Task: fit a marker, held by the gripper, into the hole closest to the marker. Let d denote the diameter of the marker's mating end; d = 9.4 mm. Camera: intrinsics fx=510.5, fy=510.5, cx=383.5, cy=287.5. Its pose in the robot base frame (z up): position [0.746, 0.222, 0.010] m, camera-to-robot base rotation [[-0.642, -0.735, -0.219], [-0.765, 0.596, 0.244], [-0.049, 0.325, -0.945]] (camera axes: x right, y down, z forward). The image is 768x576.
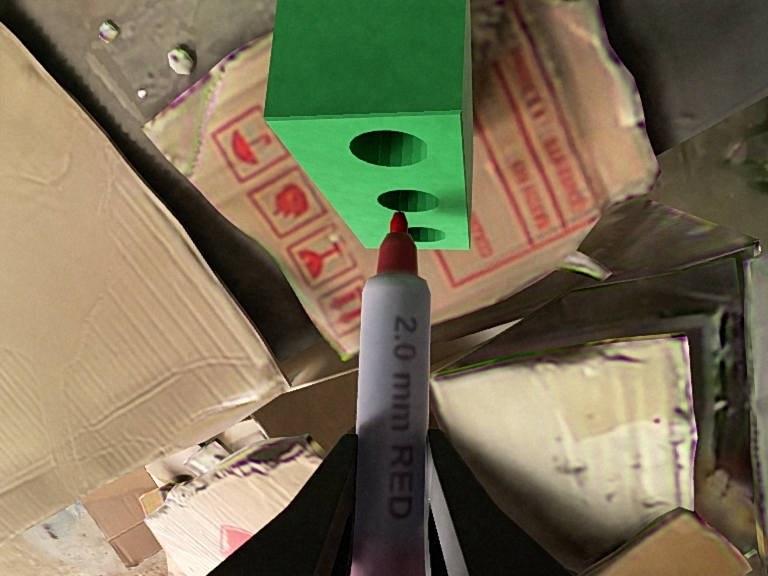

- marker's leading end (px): (399, 211)
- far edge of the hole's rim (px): (407, 212)
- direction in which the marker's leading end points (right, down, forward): [0.04, -0.98, 0.17]
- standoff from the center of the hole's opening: 2.6 mm
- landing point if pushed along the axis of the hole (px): (400, 201)

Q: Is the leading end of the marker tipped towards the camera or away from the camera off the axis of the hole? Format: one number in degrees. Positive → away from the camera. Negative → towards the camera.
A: -1

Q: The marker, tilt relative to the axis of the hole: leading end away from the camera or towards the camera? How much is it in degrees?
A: towards, 1 deg

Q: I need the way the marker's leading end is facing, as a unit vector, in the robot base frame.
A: [0.66, -0.57, -0.48]

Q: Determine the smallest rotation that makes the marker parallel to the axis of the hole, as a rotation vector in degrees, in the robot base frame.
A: [0, 1, -1]

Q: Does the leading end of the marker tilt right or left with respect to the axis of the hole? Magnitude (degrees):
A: left, 2 deg

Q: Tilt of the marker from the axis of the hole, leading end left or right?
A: left
